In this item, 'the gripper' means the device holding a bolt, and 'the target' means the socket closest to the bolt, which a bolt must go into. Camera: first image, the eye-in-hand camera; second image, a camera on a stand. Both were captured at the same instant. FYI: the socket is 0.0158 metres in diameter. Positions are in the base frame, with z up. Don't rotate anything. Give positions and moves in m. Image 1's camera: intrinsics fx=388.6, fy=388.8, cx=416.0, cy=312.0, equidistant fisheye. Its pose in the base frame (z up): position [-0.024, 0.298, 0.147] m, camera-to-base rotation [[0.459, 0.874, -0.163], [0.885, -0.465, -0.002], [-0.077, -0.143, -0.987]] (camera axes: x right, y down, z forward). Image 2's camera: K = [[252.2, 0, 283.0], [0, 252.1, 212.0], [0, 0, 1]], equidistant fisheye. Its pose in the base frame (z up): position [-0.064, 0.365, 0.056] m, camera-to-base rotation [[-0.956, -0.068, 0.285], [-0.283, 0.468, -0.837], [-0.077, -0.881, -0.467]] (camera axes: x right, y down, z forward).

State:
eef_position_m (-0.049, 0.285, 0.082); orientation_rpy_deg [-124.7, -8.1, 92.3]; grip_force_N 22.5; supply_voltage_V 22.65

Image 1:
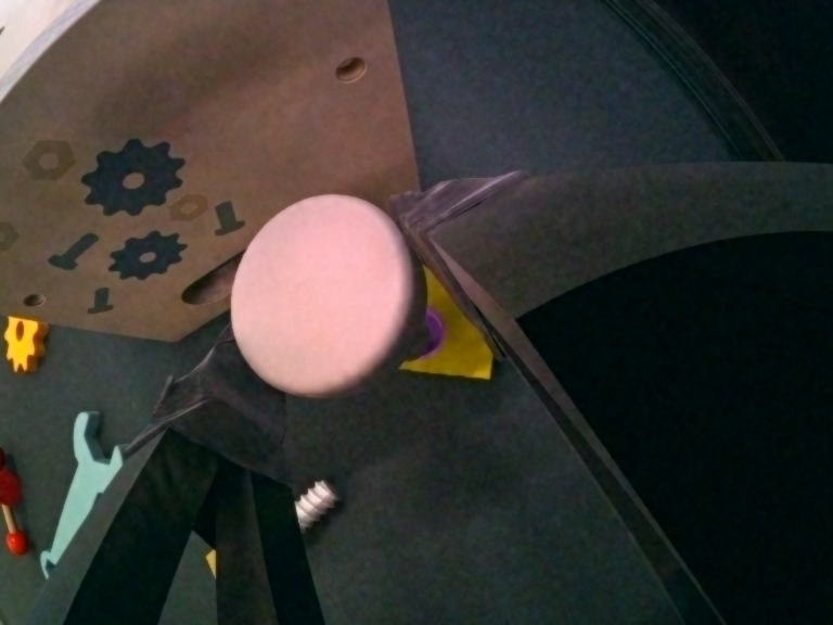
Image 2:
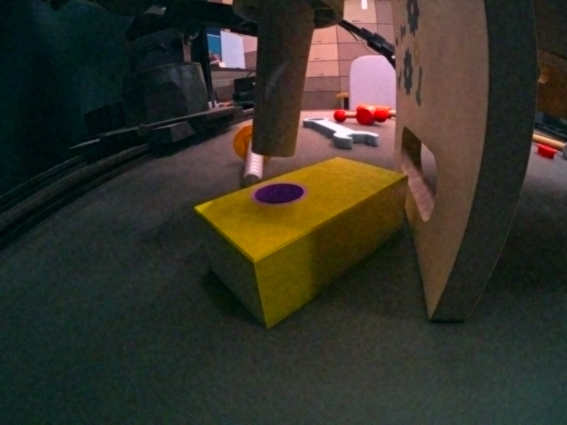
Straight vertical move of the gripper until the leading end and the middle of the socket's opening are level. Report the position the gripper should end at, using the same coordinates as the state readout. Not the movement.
(-0.049, 0.285, 0.070)

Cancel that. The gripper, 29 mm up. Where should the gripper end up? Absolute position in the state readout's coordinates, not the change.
(-0.049, 0.285, 0.111)
